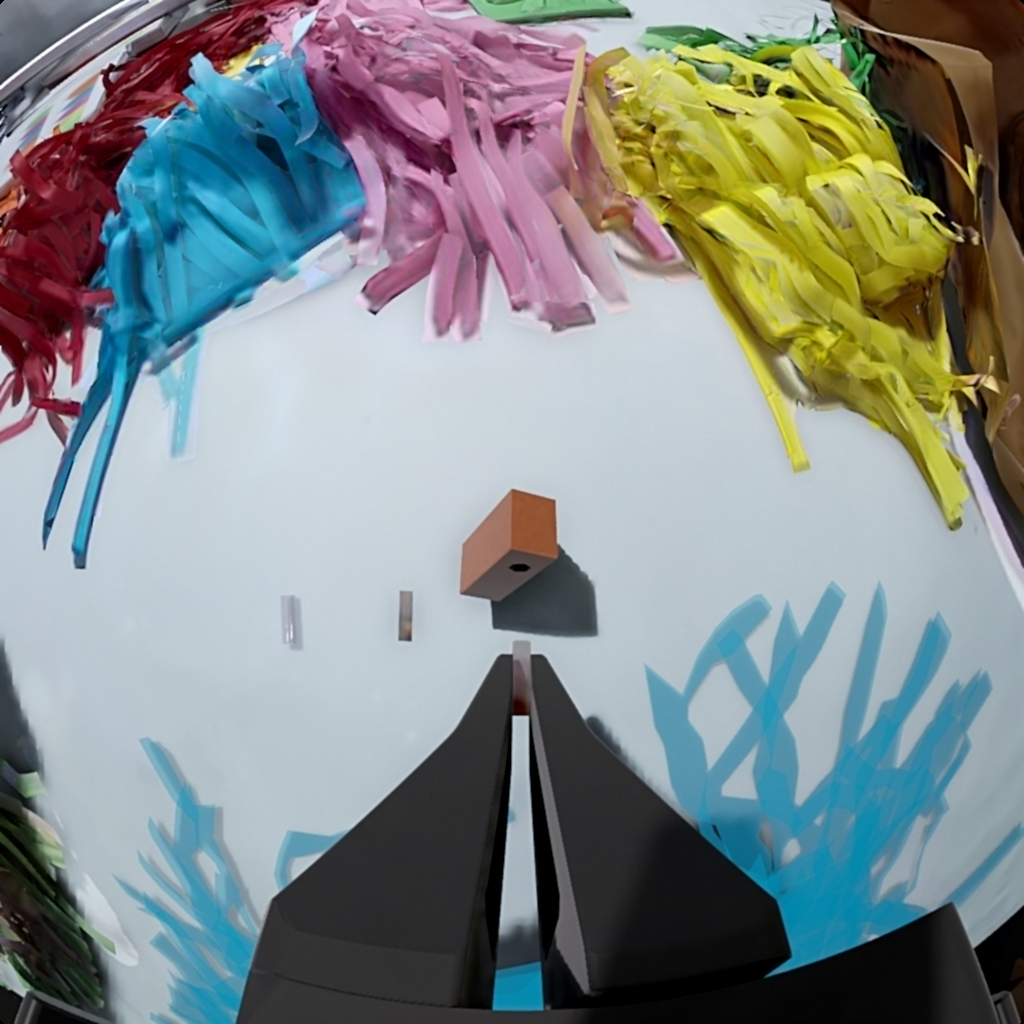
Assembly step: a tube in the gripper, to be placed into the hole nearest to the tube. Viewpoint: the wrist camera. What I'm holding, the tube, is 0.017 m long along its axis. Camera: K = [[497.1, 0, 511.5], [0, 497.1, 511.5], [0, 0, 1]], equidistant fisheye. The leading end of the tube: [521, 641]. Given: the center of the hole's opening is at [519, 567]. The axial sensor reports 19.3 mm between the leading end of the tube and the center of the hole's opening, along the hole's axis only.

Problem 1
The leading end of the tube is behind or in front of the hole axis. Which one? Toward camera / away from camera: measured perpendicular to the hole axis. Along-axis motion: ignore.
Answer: In front

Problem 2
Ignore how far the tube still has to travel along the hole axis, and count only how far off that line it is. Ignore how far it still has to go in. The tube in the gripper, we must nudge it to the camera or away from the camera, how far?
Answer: Away from the camera, 2 mm.

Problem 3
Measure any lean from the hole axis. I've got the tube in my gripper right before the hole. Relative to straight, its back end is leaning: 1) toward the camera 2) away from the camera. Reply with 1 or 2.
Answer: 2
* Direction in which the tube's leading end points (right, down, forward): [0.01, -0.92, 0.40]
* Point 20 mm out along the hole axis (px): [519, 647]
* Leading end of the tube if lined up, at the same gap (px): [519, 644]
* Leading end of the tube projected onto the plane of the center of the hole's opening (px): [521, 564]
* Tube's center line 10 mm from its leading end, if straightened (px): [521, 685]
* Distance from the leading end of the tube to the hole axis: 2 mm
